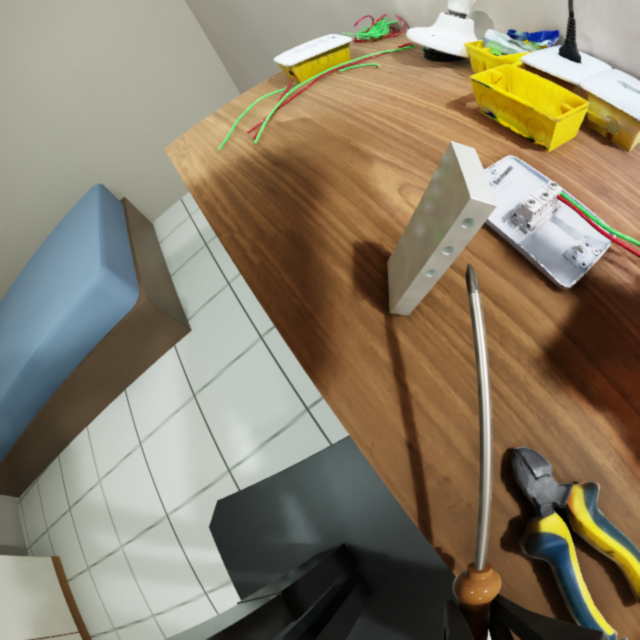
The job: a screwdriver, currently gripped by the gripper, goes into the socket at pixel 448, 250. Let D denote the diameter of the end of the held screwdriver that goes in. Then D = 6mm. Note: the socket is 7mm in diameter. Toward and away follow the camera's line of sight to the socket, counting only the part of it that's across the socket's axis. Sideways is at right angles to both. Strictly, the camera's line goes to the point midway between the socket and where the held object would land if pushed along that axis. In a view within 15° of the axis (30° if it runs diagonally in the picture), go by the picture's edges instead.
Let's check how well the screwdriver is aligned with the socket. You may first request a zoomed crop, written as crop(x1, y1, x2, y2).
crop(420, 210, 540, 330)
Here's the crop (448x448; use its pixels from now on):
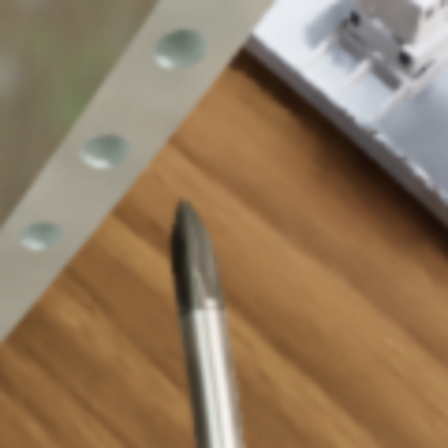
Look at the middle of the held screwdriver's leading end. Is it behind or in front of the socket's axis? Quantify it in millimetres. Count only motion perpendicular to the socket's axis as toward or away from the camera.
0.7 mm in front
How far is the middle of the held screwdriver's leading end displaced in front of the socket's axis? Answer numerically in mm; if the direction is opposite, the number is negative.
+0.7
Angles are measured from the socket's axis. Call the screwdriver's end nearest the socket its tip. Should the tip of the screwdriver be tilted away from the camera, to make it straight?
Yes
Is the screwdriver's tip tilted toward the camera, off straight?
Yes.
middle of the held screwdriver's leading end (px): (183, 200)
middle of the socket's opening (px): (105, 151)
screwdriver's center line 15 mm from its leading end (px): (202, 315)
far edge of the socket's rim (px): (109, 166)
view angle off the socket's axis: 54°
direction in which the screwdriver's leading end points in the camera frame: [-0.03, -0.98, 0.22]
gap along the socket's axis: 10.2 mm
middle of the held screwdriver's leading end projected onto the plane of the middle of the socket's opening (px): (169, 136)
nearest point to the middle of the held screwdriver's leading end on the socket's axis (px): (117, 215)
